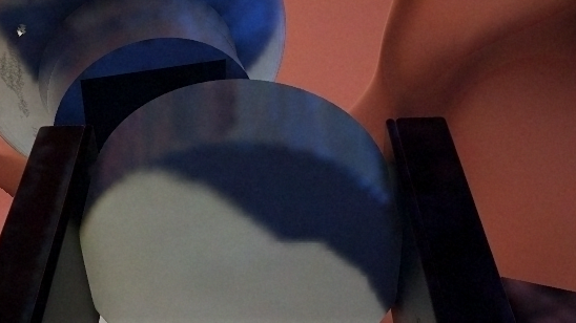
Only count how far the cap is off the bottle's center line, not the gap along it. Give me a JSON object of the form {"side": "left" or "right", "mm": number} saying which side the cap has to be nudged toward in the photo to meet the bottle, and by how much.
{"side": "left", "mm": 7}

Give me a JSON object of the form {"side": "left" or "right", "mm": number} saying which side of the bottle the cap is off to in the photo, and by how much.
{"side": "right", "mm": 7}

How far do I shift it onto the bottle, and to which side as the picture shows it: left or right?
7 mm to the left

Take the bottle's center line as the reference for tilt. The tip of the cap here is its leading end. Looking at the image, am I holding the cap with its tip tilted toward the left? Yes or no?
No

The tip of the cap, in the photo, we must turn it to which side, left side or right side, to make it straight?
left

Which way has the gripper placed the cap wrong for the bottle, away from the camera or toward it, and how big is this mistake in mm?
Away from the camera, 3 mm.
